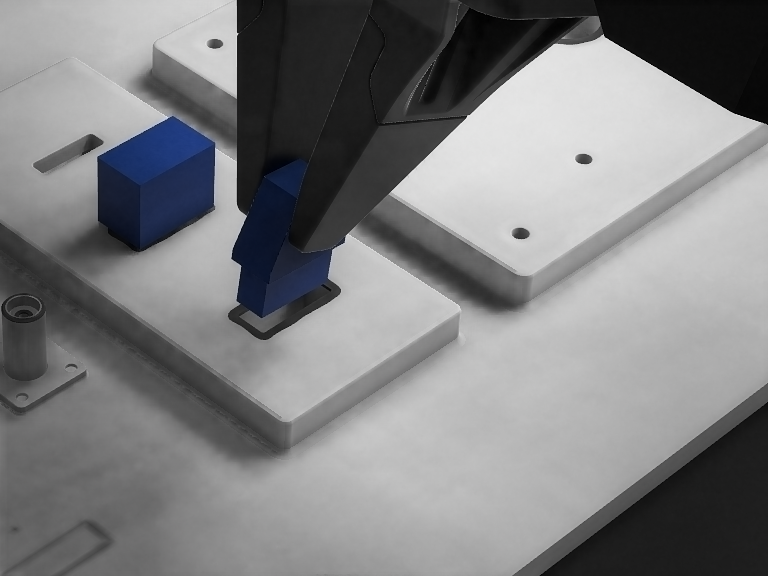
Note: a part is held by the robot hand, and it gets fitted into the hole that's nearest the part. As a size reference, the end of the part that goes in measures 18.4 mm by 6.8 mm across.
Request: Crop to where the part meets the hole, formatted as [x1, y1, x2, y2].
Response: [70, 80, 410, 420]
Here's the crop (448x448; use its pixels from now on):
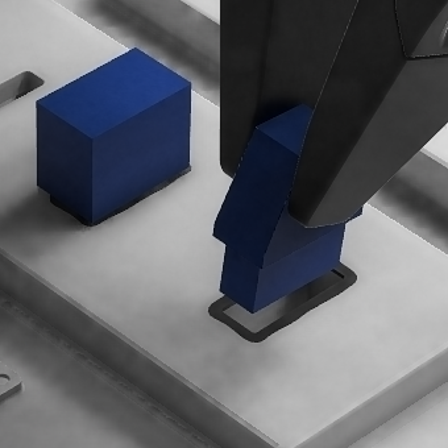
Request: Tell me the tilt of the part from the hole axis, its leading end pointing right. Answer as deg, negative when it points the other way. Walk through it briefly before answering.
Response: Leading end at [279, 278]
20 mm back along its center line: [296, 167]
If it were straight, that would be at [284, 169]
The difference has a component of 11.9 px right
At about 7.08 px/mm, that's 11.9 / 7.08 = 1.7 mm
Its back end leans asin(1.7 / 20) = 5° that way, so its leading end points left
Answer: -5
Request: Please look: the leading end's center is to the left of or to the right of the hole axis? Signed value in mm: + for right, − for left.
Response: -0.7
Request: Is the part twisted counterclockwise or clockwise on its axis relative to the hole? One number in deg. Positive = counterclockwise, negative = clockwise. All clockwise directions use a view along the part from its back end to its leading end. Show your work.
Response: Across its leading end, its midline runs from [262, 266] to [296, 289]
Matched to the hole, that would run from [263, 266] to [295, 289]
So it's rolled about 2° counterclockwise
Answer: +2
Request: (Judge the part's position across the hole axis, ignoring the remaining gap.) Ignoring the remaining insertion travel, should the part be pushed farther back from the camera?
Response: Yes.
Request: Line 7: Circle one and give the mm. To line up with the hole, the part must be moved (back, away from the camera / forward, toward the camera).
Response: Back, away from the camera, 9.7 mm
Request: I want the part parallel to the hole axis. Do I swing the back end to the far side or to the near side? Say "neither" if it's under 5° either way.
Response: neither
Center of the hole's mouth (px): [283, 293]
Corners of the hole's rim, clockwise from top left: [219, 309], [311, 253], [347, 277], [254, 334]
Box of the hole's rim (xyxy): [219, 253, 347, 334]
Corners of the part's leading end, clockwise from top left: [218, 290], [305, 242], [339, 265], [252, 314]
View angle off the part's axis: 52°
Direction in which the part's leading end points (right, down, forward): [-0.15, 0.78, 0.60]
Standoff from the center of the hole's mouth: 11.0 mm
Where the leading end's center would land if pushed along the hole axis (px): [276, 335]
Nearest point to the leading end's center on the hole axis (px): [286, 236]
